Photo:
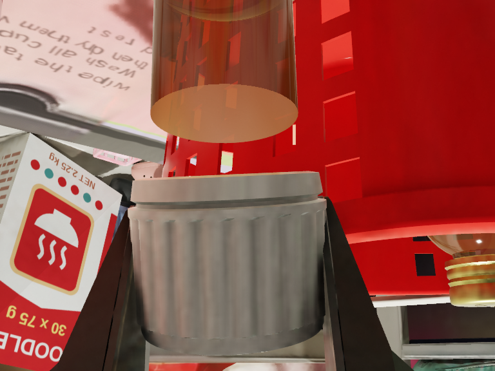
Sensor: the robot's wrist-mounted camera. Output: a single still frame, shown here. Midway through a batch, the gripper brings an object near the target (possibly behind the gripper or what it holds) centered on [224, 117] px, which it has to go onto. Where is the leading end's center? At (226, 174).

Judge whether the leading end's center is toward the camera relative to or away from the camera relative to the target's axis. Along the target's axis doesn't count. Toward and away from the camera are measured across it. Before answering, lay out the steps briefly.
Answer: Leading end at (226, 174), target at (224, 117)
Gap along the axis ≈ 8.6 mm
Pushed straight on, it lands at (225, 126)
Its miss has a component of 9.4 px away from the camera
Scale that way ≈ 2.32 px/mm
Offset = 9.4 / 2.32 = 4.1 mm
So: away

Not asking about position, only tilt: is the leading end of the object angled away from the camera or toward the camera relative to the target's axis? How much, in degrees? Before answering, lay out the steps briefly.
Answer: If it were straight, the object would be seen about 73° from end-on
It's seen about 90° from end-on
Its rear end leans 90 - 73 = 17° away from the camera, so its leading end points toward the camera
So: toward, 17°

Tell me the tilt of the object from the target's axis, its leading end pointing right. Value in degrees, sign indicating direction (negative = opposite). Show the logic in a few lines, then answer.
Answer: Leading end at (226, 174)
20 mm back along its center line: (231, 294)
If it were straight, that would be at (227, 296)
The difference has a component of 4.3 px right
At about 6.18 px/mm, that's 4.3 / 6.18 = 0.7 mm
Its rear end leans asin(0.7 / 20) = 2° that way, so its leading end points left
So: -2

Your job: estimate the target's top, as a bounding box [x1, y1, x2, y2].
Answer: [151, 84, 297, 142]

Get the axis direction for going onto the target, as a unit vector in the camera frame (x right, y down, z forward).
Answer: [-0.02, -0.96, 0.28]

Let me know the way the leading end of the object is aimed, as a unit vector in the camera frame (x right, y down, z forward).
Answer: [-0.04, -1.00, -0.02]

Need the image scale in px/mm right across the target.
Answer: 6.1

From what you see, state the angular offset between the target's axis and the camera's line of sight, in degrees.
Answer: 67°
